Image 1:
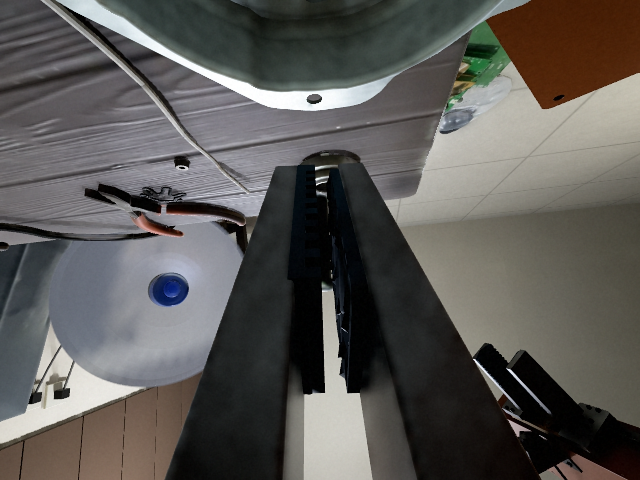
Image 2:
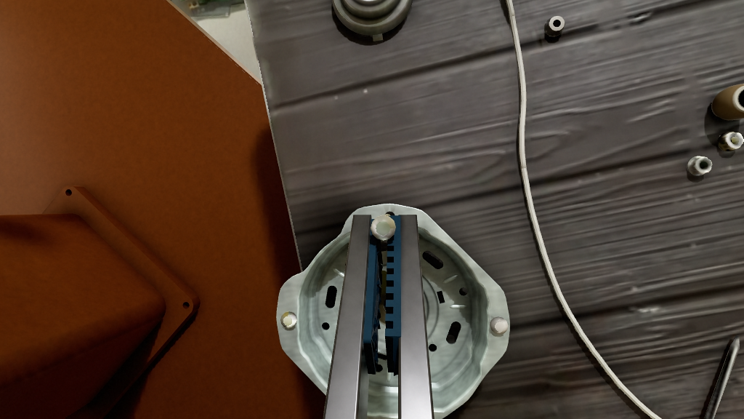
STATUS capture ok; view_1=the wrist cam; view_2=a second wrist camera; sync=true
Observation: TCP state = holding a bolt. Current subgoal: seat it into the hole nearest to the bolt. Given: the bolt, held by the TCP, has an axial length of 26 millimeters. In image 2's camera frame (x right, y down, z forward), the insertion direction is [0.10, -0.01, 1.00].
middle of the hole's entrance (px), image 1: (314, 99)
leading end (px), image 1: (319, 195)
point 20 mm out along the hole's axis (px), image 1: (318, 162)
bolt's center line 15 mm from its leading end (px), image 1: (322, 248)
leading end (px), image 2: (386, 219)
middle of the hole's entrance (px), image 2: (389, 216)
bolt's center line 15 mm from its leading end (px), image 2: (384, 224)
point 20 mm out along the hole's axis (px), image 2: (387, 218)
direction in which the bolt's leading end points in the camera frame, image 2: [0.08, -0.07, 0.99]
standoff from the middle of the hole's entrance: 29.9 mm
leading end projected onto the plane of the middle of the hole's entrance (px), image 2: (390, 216)
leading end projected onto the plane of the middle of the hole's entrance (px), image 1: (313, 98)

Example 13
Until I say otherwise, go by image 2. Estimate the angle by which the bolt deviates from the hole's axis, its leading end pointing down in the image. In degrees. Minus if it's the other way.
-3

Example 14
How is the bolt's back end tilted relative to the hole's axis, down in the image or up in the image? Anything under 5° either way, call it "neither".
neither

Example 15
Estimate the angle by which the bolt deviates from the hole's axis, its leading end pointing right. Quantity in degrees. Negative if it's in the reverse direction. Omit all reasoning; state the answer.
-1

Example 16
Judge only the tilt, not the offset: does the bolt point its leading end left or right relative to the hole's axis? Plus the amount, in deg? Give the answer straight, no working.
1° left
